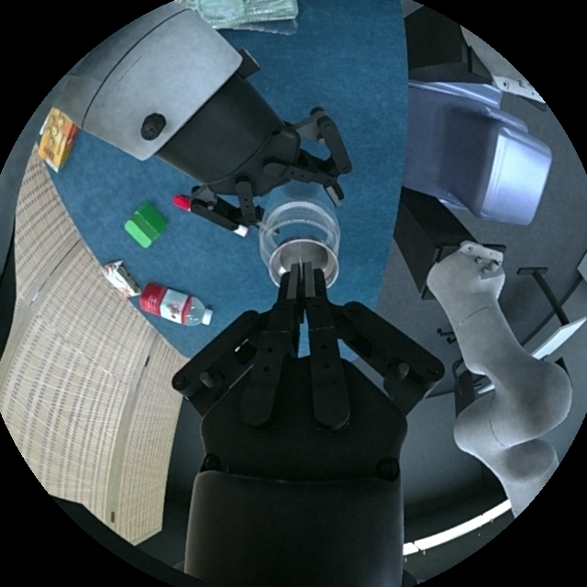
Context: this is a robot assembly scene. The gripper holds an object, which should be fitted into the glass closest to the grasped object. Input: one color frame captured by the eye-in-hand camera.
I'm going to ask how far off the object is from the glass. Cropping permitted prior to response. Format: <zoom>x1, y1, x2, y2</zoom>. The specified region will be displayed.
<zoom>230, 190, 370, 330</zoom>
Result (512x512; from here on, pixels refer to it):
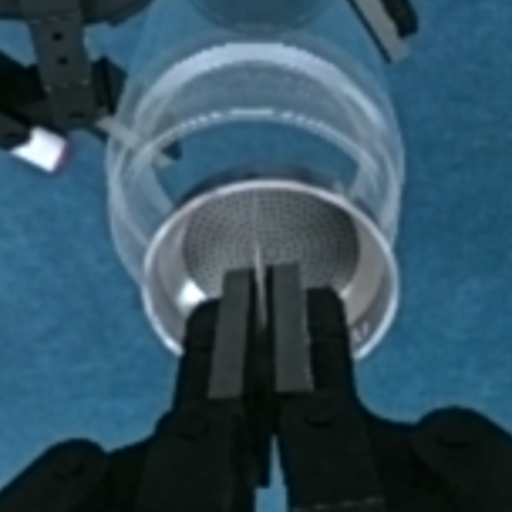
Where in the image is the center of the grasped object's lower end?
[271, 252]
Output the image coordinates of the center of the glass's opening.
[253, 231]
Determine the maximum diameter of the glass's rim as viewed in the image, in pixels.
259
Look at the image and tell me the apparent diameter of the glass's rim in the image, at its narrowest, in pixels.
199
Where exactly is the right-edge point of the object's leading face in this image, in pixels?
[370, 256]
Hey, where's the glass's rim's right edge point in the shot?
[383, 235]
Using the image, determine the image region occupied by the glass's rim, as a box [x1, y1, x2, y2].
[123, 123, 383, 322]
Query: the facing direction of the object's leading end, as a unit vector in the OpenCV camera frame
[0.05, -0.68, 0.73]
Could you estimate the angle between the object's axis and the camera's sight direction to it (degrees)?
34.0
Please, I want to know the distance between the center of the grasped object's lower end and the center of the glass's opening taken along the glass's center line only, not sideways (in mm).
4
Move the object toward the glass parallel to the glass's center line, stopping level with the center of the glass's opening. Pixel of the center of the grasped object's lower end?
[271, 240]
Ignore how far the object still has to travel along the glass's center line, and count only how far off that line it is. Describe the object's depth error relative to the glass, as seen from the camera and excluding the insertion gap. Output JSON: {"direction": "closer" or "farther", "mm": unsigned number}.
{"direction": "farther", "mm": 2}
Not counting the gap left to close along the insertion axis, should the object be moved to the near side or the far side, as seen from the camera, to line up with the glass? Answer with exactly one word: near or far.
near
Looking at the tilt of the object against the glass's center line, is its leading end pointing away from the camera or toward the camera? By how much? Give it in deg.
5.8° away
